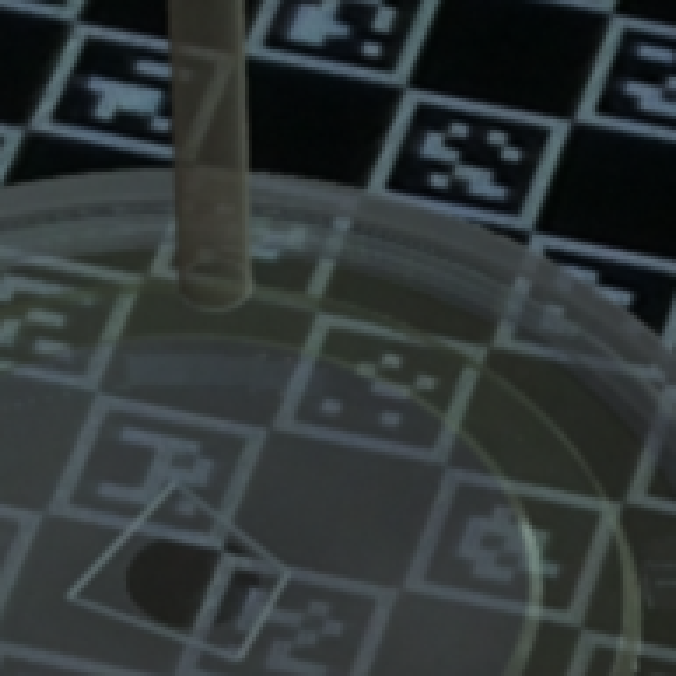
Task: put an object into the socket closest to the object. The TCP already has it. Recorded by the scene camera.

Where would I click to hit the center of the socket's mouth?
x=176, y=567
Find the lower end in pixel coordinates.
x=214, y=285
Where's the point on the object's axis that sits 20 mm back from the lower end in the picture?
x=208, y=103
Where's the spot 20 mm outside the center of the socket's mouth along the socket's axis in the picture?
x=185, y=395
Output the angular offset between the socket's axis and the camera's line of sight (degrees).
44 deg
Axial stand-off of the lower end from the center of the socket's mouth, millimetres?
32 mm
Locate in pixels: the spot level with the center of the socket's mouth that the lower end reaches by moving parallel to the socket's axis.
x=198, y=563
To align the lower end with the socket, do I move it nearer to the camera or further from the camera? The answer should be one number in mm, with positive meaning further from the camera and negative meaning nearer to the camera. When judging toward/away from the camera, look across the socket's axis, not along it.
-1
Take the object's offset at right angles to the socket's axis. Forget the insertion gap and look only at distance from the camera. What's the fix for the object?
Move it toward the camera.
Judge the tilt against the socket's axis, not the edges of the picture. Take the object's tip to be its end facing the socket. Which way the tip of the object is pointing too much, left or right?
It points too much to the right.
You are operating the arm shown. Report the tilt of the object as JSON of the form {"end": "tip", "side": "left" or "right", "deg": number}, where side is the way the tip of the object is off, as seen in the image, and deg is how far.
{"end": "tip", "side": "right", "deg": 4}
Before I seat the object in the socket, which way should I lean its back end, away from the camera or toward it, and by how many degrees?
Away from the camera, by 2 degrees.
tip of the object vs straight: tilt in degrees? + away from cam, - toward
+2°
